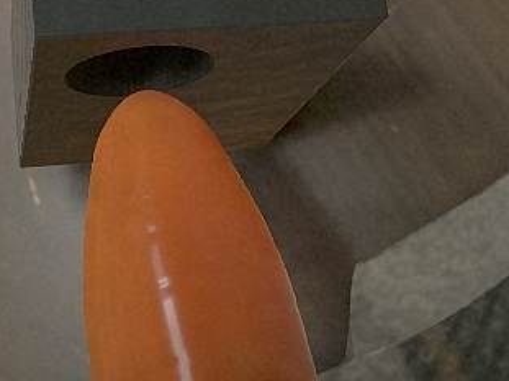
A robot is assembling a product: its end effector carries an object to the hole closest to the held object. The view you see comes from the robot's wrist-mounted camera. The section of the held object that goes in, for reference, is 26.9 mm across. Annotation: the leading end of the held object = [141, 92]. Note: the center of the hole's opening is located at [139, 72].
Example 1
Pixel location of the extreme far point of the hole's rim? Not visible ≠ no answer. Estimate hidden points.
[142, 94]

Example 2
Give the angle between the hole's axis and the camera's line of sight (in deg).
72°

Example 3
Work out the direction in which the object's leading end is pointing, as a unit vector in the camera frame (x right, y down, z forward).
[-0.20, -0.90, 0.39]

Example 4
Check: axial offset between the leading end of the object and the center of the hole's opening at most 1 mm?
no

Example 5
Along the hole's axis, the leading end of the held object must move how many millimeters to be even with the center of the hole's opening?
6 mm

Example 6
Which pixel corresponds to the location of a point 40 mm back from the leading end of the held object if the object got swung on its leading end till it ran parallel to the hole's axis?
[166, 304]

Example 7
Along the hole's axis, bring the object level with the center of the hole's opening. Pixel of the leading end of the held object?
[138, 65]

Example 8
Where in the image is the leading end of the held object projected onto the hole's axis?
[142, 99]

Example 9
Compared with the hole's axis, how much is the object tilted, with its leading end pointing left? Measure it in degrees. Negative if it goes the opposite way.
5

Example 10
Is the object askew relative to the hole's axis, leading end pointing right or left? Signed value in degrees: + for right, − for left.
-5

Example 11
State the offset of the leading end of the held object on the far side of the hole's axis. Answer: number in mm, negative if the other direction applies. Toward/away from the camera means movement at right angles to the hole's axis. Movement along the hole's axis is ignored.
-5

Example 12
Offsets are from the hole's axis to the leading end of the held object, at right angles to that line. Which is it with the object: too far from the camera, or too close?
Too close to the camera, 5 mm.
